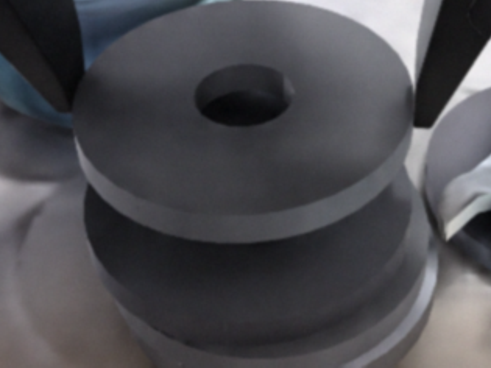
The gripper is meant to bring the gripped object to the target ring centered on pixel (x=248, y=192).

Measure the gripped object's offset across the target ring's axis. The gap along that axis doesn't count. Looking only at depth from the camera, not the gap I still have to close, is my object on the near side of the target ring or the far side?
It's on the far side.
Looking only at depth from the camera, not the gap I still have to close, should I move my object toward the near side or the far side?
Toward the near side.
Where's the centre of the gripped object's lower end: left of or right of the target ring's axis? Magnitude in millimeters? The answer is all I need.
Right, 0.3 mm
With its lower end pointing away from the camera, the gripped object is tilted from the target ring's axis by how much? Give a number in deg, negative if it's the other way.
-1
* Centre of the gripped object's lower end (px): (245, 120)
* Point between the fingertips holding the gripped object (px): (237, 111)
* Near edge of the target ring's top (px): (255, 323)
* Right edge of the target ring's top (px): (411, 182)
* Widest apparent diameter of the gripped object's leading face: 336 px
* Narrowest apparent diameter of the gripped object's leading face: 216 px
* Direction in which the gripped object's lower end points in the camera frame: [0.02, 0.79, 0.61]
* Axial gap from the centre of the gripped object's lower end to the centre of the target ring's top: 16.3 mm
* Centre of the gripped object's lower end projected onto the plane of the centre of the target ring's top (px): (248, 174)
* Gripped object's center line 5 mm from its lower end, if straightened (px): (244, 103)
